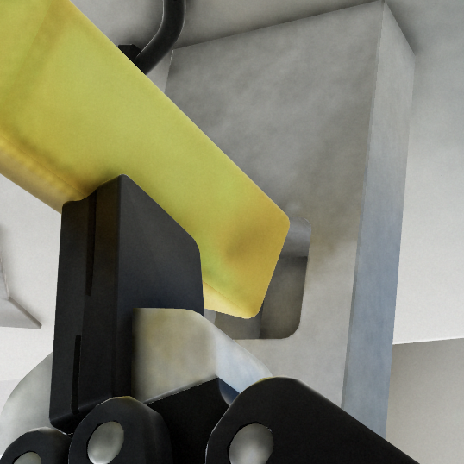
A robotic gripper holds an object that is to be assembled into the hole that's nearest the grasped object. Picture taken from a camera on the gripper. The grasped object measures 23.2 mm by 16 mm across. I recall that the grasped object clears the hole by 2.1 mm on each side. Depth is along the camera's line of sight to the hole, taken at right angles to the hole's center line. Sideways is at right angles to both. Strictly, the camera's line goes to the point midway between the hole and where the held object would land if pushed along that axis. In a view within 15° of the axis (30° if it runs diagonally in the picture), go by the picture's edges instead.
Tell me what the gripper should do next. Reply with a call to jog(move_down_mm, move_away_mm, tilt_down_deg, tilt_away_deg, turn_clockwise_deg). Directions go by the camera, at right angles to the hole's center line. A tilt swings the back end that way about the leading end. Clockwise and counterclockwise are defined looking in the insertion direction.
jog(0.0, -0.2, -1, 1, -14)
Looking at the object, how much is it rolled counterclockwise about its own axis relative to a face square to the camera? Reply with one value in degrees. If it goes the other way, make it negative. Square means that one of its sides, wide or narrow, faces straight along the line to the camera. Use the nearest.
23
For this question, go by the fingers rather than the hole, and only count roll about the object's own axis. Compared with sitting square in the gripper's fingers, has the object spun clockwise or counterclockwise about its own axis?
clockwise
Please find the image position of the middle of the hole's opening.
[262, 277]
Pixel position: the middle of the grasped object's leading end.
[247, 265]
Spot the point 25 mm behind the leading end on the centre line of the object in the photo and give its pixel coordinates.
[181, 211]
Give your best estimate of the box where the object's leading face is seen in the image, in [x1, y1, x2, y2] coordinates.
[199, 212, 296, 322]
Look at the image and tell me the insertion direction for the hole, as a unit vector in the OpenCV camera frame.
[0.49, 0.41, 0.77]
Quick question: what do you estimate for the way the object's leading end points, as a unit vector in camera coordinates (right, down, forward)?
[0.49, 0.39, 0.78]
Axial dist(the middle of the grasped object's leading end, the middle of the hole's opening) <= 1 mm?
no
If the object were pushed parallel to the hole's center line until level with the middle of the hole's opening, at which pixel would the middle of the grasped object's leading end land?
[261, 277]
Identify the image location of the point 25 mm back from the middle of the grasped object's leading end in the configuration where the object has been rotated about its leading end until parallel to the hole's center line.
[181, 209]
